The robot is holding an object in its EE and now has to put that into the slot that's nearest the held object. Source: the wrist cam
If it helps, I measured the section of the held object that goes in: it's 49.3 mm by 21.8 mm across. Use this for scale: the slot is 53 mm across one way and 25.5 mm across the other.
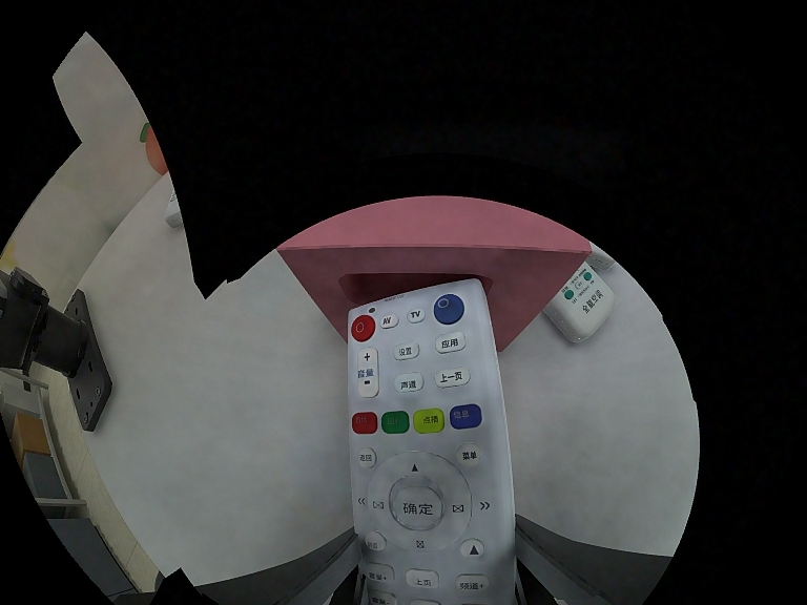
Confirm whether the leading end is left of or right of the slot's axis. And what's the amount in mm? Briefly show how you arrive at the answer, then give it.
Leading end at (415, 299), slot at (415, 291)
Gap along the axis ≈ 1.6 mm
Pushed straight in, it lands at (415, 295)
Its miss has a component of 0.2 px left
Scale that way ≈ 2.78 px/mm
Offset = 0.2 / 2.78 = 0.1 mm
=> Left, 0.1 mm
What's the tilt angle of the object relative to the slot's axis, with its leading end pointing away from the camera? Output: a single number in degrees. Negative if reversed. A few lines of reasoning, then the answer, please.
If it were straight, the object would be seen about 65° from end-on
It's seen about 64° from end-on
Its back end leans 65 - 64 = 1° toward the camera, so its leading end points away from the camera
=> 1
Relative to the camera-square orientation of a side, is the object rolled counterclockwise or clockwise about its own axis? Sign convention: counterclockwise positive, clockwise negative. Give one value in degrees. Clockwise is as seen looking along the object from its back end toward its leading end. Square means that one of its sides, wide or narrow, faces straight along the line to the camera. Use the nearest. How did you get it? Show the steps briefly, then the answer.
Across its leading end, its midline runs from (358, 313) to (479, 283)
Square to the camera, that would run from (350, 305) to (479, 293)
So it's rolled about 19° counterclockwise
=> 19
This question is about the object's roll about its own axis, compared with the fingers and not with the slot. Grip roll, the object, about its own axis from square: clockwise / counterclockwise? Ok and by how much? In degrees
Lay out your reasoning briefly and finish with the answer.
Across its leading end, its midline runs from (358, 313) to (479, 283)
Square in the fingers, that would run from (351, 305) to (479, 292)
So it's rolled about 18° counterclockwise
=> Counterclockwise, 18 degrees
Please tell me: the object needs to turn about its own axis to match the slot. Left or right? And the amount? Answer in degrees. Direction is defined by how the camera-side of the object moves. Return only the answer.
Right, 21 degrees
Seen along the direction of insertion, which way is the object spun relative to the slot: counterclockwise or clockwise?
It's spun counterclockwise.
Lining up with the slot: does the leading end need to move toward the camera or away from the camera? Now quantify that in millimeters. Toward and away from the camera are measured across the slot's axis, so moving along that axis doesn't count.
Toward, 3.0 mm
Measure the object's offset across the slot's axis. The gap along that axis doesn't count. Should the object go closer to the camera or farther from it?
Closer
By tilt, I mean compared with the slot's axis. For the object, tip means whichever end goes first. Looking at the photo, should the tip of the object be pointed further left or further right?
It should be pointed further right.
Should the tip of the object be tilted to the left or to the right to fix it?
The tip should be tilted to the right.
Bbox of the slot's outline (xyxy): [338, 273, 492, 306]
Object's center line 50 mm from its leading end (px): (427, 442)
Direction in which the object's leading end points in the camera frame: [-0.06, -0.90, 0.44]
